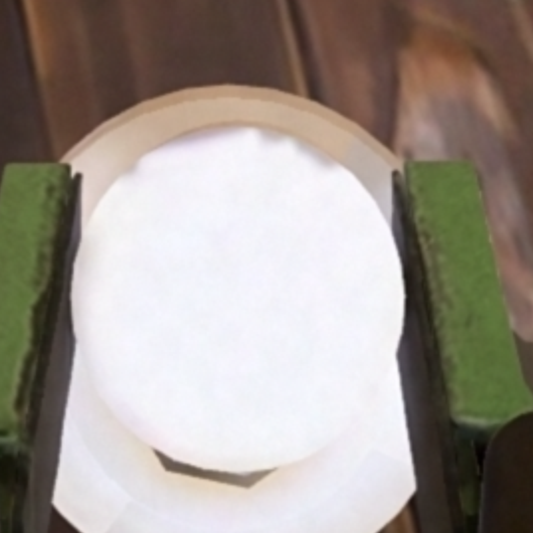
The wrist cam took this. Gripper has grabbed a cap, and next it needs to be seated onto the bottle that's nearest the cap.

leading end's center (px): [240, 270]
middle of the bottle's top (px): [226, 373]
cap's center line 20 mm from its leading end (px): [236, 298]
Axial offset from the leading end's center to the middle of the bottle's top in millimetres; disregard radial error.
Unclear from nearly end-on: about 21 to 42 mm. A side view would help.
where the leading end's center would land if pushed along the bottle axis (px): [239, 258]
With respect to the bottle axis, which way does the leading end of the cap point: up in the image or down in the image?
up
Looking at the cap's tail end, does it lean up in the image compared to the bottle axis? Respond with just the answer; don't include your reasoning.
no
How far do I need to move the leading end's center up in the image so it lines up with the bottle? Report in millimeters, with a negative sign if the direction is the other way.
-14
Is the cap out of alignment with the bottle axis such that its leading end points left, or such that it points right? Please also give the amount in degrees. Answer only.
right, 1 degree
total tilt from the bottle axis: 4 degrees
